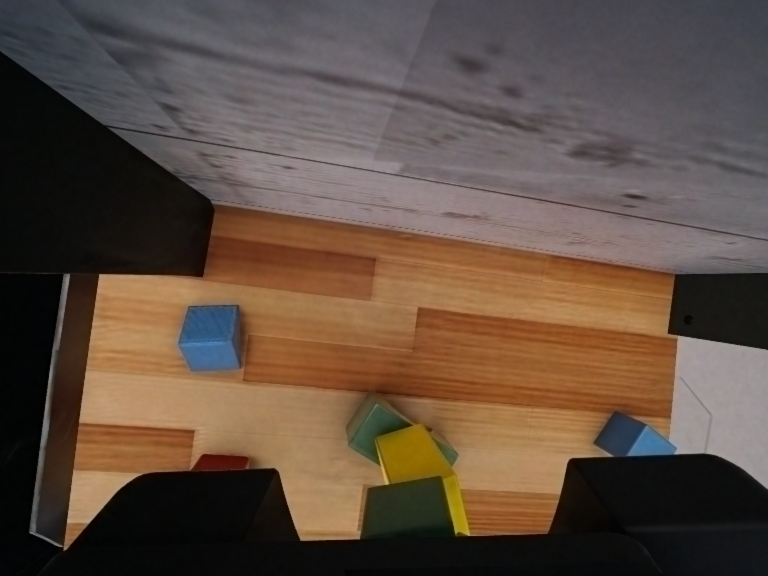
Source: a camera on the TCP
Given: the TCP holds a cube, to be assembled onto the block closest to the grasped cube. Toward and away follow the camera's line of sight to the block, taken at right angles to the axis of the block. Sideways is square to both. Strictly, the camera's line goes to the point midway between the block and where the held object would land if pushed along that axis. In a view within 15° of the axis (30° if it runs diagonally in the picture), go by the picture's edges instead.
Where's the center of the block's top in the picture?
[432, 516]
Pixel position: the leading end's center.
[410, 517]
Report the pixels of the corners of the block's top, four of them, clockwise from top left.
[392, 494], [456, 474], [471, 536], [408, 559]
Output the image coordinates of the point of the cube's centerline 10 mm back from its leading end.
[412, 534]
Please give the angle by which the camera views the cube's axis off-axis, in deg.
32°
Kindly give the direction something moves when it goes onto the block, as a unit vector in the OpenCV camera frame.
[-0.15, -0.02, 0.99]
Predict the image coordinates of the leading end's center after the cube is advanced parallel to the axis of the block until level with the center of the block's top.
[403, 496]
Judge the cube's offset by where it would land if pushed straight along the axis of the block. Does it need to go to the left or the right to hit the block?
right
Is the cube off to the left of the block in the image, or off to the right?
It's off to the left.
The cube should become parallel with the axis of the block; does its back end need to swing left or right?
right
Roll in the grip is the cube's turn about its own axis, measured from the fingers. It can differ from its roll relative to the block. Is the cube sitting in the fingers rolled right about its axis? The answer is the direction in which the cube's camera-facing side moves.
no
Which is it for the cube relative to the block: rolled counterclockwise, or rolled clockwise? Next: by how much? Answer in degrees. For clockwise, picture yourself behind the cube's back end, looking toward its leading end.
clockwise, 3°
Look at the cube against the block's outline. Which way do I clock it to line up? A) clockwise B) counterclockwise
B
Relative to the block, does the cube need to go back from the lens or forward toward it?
Back from the lens, 13.5 mm.
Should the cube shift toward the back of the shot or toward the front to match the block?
Toward the back
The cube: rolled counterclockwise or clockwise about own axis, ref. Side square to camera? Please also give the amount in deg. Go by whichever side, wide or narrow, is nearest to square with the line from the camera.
counterclockwise, 7°
